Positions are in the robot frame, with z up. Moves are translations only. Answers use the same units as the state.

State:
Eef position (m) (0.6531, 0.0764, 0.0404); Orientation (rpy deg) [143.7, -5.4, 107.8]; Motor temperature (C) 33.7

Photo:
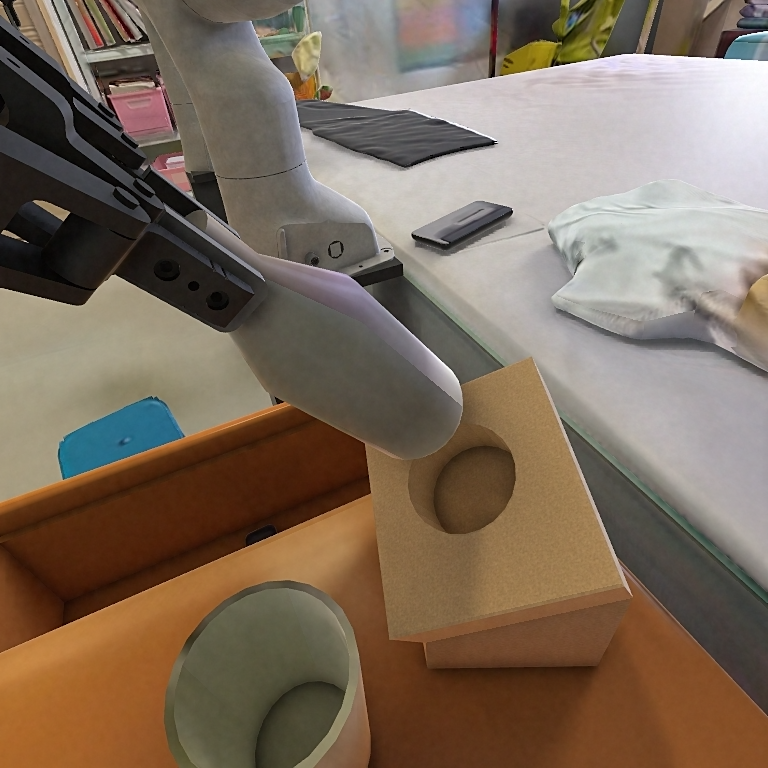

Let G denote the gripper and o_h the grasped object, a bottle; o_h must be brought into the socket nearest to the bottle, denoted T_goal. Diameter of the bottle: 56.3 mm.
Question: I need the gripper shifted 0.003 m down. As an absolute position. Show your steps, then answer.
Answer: Now at (0.6531, 0.0764, 0.0404)
Move by (0.0000, 0.0000, -0.0030)
x: 0.6531 + 0.0000 = 0.6531
y: 0.0764 + 0.0000 = 0.0764
z: 0.0404 - 0.0030 = 0.0374
Answer: (0.6531, 0.0764, 0.0374)
